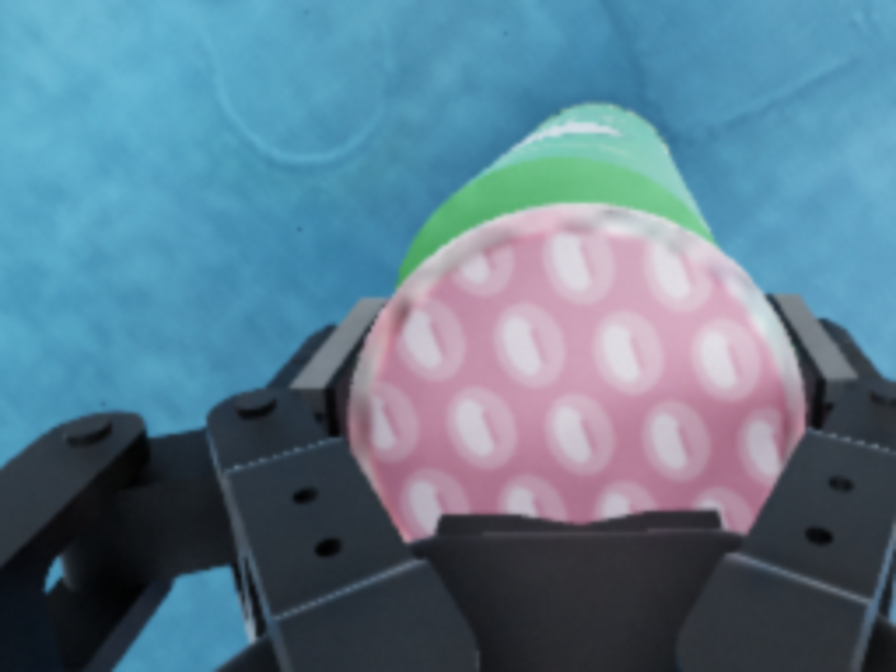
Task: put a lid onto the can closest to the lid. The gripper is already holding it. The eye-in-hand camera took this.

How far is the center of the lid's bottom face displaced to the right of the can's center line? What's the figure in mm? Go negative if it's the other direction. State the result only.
5
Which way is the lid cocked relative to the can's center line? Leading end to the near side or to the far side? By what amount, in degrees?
1° to the far side
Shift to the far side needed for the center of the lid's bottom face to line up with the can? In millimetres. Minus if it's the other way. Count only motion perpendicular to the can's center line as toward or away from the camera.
-5
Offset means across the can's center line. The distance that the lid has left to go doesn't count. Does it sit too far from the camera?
Yes.
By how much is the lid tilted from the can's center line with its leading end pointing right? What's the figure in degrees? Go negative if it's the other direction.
-2
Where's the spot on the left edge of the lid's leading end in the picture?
(355, 398)
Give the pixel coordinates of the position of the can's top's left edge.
(390, 308)
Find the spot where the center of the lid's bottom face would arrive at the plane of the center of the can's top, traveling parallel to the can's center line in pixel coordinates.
(586, 355)
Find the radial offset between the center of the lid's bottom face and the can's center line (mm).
7
